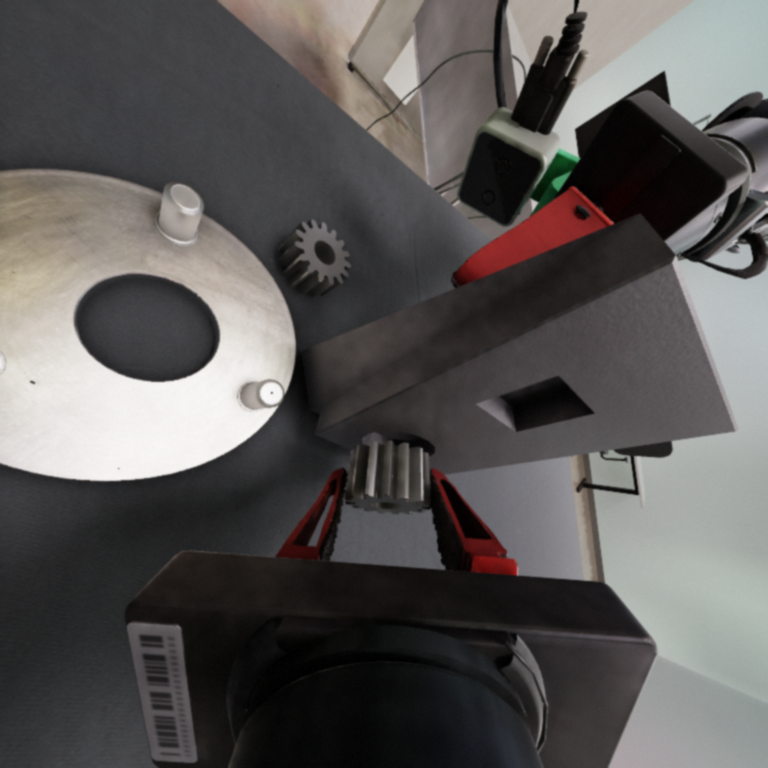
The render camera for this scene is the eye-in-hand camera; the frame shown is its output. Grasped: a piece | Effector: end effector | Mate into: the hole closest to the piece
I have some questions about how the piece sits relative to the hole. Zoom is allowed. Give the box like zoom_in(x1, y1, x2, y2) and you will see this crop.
zoom_in(330, 370, 510, 550)
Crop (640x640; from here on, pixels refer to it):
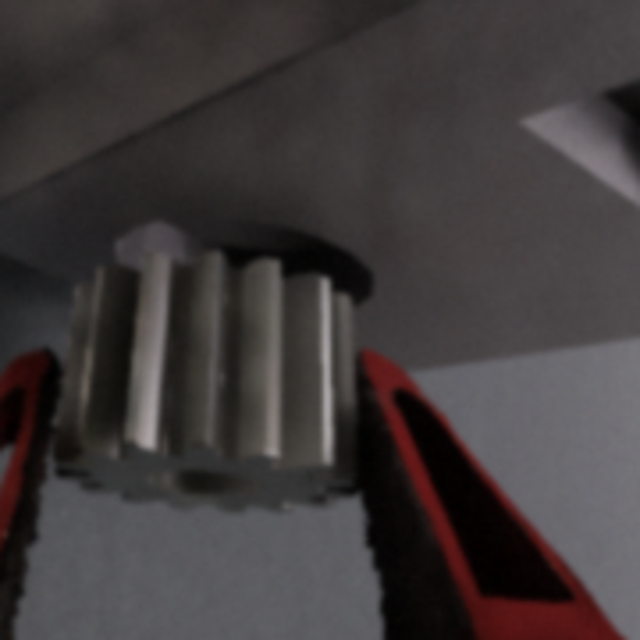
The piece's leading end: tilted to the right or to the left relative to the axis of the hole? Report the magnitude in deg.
Left, 5°
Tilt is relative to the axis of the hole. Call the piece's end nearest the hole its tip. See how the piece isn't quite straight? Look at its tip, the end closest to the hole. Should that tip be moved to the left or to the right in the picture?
Right
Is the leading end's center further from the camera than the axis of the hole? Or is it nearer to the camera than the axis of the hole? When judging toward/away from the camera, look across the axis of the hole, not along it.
Nearer
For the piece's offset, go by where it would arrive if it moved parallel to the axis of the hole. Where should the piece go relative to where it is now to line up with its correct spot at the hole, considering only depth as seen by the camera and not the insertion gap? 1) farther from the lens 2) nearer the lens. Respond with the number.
1
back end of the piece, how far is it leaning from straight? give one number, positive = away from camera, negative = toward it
-2°
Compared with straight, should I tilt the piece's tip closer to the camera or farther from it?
Closer to the camera.
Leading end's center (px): (213, 305)
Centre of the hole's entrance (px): (242, 273)
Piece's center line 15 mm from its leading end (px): (208, 406)
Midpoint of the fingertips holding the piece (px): (207, 361)
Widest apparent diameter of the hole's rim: 259 px
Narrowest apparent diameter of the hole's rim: 95 px
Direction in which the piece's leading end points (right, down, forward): [0.06, -0.81, 0.58]
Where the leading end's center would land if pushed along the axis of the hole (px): (221, 249)
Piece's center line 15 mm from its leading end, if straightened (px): (200, 406)
